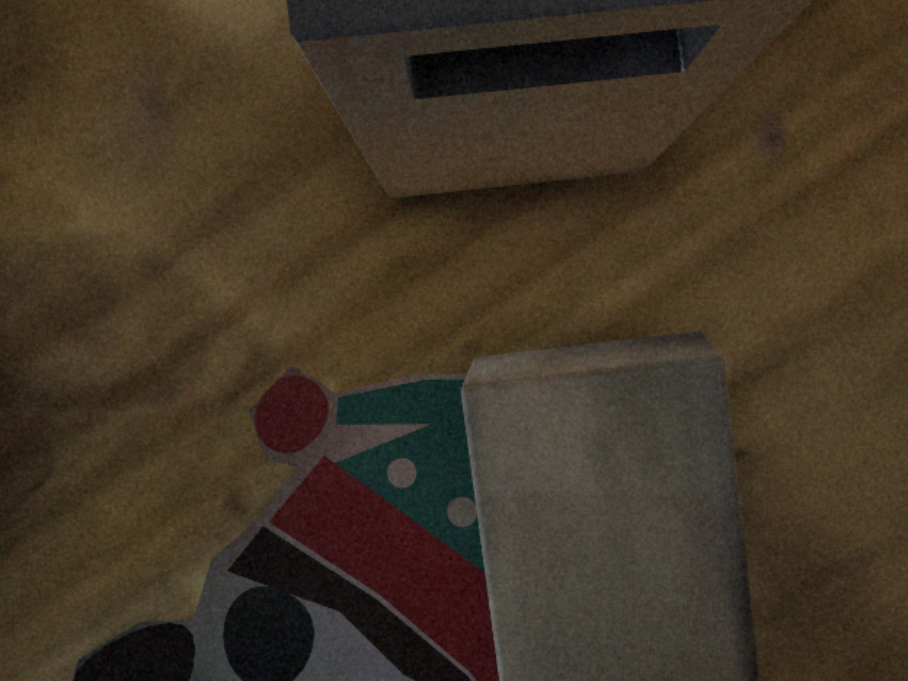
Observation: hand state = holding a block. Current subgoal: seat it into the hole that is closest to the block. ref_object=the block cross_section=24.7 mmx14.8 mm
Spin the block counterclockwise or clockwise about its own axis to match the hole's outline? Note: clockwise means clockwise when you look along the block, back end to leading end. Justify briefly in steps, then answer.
Across its leading end, its midline runs from [466, 370] to [714, 341]
Matched to the hole, that would run from [465, 372] to [711, 339]
So it's rolled about 6° counterclockwise
Answer: Clockwise
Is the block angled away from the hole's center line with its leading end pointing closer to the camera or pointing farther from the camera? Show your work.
If it were straight, the block would be seen about 91° from end-on
It's seen about 101° from end-on
Its back end leans 101 - 91 = 10° farther from the camera, so its leading end points closer to the camera
Answer: Closer
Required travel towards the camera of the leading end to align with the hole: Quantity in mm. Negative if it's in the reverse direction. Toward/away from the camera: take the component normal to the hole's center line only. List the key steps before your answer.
Leading end at [589, 355], hole at [556, 64]
Gap along the axis ≈ 25.7 mm
Pushed straight in, it lands at [559, 99]
Its miss has a component of 35.1 px farther from the camera
Scale that way ≈ 2.36 px/mm
Offset = 35.1 / 2.36 = 14.9 mm
Answer: +14.9
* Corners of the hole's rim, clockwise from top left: [403, 56], [722, 24], [685, 71], [414, 99]
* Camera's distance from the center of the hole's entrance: 9.8 cm
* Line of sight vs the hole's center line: 76 deg
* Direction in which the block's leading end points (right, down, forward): [-0.13, -0.99, -0.10]
